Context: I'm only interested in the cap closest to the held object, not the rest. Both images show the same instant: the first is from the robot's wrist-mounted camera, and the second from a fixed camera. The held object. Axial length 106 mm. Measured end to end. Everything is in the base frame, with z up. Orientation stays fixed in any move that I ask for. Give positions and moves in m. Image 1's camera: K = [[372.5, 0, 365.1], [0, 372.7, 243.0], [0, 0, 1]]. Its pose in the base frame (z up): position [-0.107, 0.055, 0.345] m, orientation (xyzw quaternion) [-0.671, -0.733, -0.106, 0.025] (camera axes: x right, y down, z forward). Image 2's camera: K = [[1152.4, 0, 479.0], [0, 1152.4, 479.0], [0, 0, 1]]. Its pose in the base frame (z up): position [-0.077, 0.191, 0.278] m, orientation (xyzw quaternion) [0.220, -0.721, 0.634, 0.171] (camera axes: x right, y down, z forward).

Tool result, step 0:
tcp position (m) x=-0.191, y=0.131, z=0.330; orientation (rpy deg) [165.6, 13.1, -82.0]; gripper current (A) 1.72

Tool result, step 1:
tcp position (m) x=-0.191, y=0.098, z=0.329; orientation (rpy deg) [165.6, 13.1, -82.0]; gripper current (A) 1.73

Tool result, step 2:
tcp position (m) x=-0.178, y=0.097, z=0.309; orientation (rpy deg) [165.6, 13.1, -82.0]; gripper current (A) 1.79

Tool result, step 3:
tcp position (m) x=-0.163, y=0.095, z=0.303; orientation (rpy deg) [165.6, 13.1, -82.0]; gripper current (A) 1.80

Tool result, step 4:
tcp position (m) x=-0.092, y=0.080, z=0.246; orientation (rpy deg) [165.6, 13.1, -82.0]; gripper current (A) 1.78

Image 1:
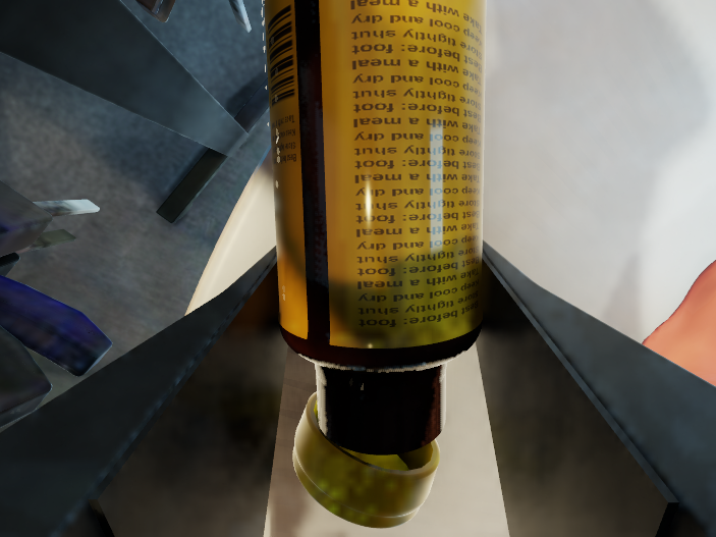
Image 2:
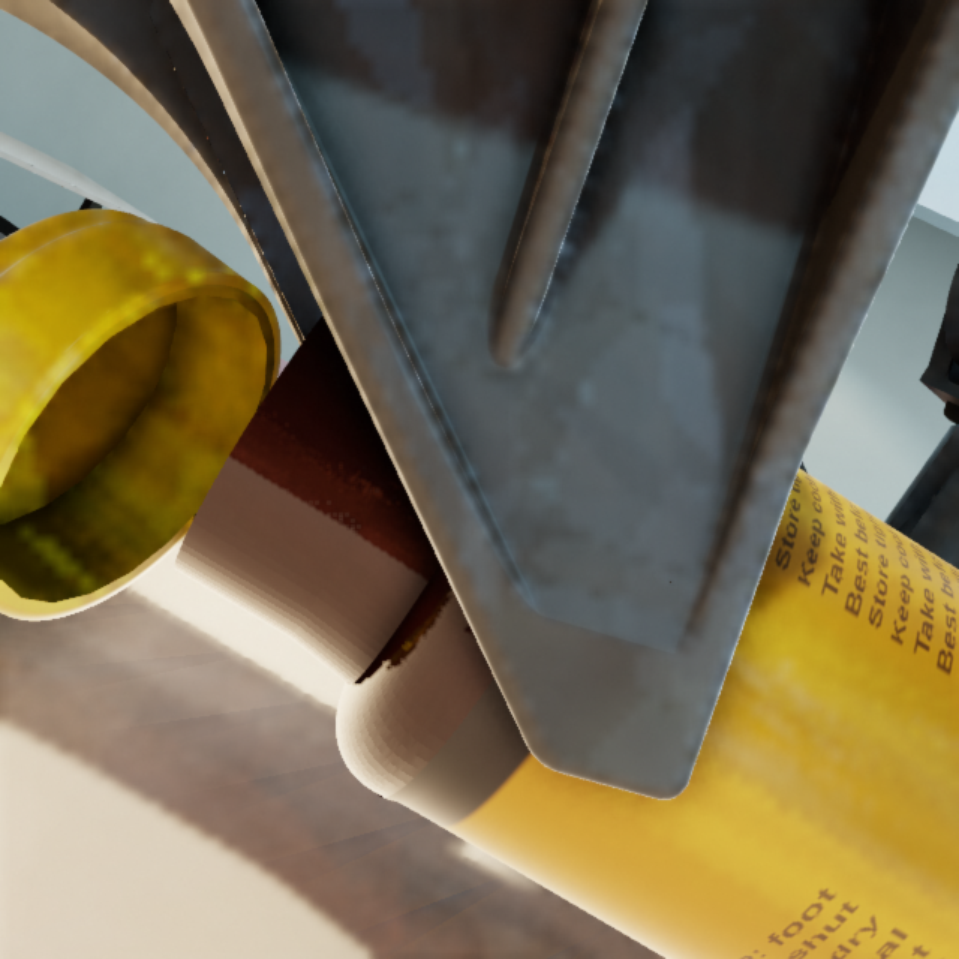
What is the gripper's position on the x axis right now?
-0.092
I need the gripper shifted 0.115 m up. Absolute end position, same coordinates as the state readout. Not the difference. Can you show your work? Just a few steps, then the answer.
Now at x=-0.092, y=0.080, z=0.246
Move by x=0.000, y=0.000, z=0.115
x: -0.092 + 0.000 = -0.092
y: 0.080 + 0.000 = 0.080
z: 0.246 + 0.115 = 0.361
=> x=-0.092, y=0.080, z=0.361
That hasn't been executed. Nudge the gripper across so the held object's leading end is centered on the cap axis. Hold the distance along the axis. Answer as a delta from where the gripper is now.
x=0.001, y=0.003, z=-0.009
